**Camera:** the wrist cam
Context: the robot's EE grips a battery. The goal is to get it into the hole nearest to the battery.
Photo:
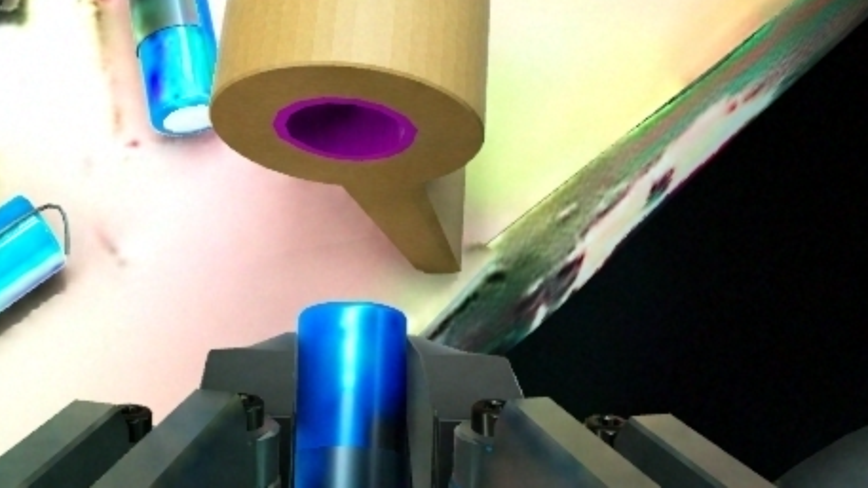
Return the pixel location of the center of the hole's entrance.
[345, 131]
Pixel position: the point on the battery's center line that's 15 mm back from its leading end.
[350, 409]
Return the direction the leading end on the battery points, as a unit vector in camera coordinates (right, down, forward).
[0.02, -0.87, 0.50]
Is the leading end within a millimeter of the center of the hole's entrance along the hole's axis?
No
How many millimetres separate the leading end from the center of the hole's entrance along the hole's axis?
32 mm
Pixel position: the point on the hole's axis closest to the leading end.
[326, 310]
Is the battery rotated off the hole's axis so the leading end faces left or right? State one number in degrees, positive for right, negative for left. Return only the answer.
-4
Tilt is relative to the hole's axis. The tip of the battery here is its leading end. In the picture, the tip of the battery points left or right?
left
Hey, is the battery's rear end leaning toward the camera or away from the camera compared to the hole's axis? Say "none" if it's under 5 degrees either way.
none
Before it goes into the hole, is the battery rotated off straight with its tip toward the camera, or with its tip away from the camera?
It's rotated with its tip toward the camera.
